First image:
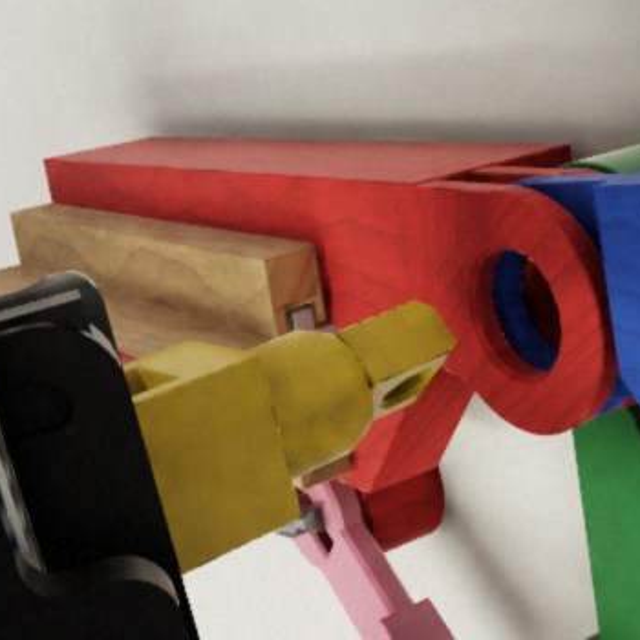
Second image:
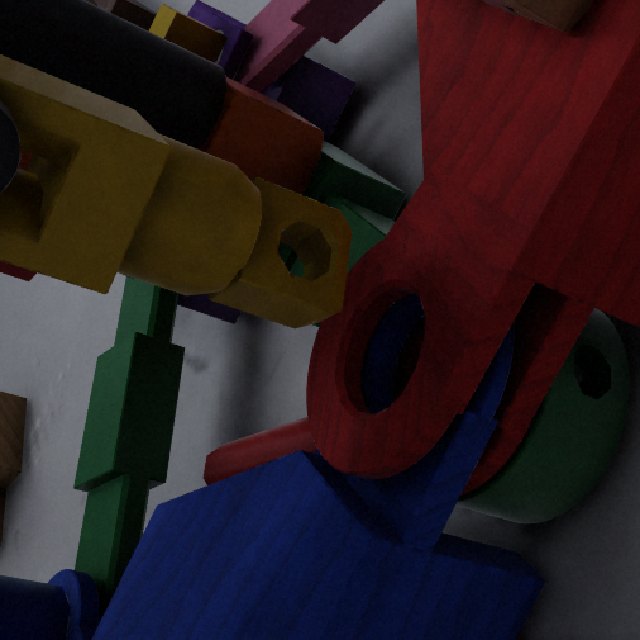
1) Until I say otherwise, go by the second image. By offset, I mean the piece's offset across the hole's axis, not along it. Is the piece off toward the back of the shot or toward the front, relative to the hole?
Toward the back
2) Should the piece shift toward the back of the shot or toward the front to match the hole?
Toward the front
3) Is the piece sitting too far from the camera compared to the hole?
Yes
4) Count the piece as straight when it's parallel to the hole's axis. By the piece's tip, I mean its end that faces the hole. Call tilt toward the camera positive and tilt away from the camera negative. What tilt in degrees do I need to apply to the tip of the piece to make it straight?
-4°
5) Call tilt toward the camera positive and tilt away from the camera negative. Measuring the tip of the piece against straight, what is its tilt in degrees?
+4°
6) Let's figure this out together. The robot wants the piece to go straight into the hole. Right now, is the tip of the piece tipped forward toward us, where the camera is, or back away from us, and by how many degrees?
Forward toward us, 4 degrees.
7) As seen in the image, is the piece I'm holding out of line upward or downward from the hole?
upward
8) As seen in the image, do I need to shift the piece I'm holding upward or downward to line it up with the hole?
downward
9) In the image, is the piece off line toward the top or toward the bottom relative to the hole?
Toward the top
